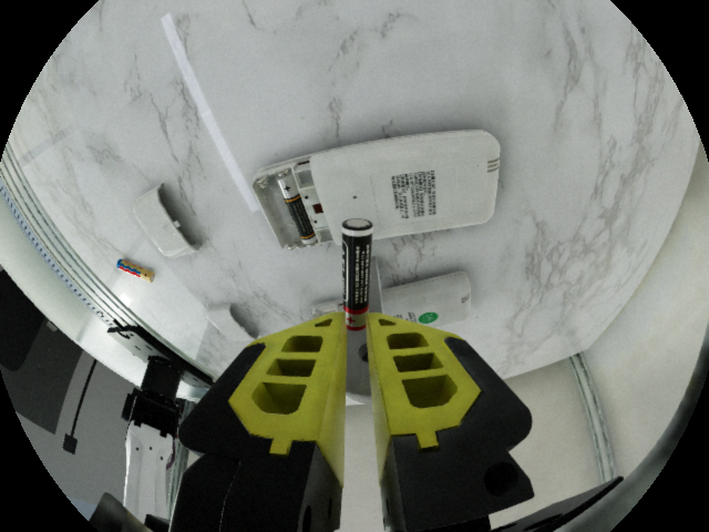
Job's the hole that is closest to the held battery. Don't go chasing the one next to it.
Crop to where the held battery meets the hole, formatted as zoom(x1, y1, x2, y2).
zoom(270, 230, 440, 400)
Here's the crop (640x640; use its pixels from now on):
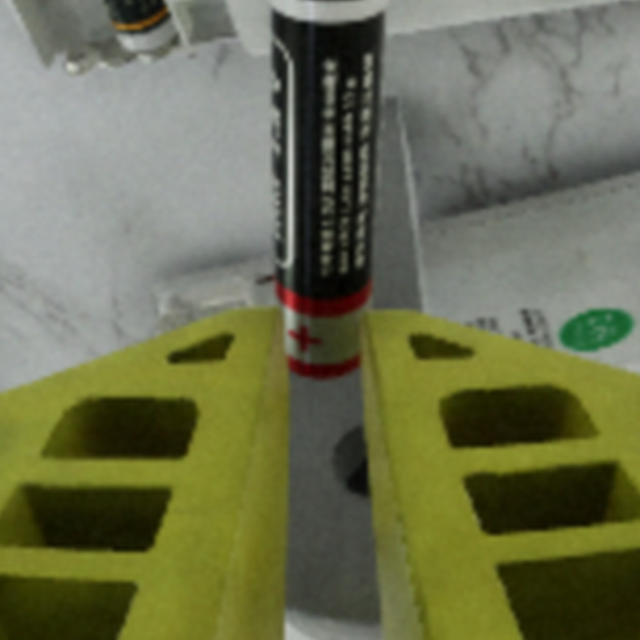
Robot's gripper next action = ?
Swing the held battery's back end 16° left and 11° closer to the camera, pivoting on its leading end. Shift the held battery 1 mm right. Then push it straight in.
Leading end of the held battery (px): (321, 357)
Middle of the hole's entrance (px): (372, 458)
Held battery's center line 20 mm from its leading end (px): (324, 208)
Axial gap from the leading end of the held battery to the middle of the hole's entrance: 28 mm
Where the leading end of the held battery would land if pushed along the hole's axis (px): (365, 464)
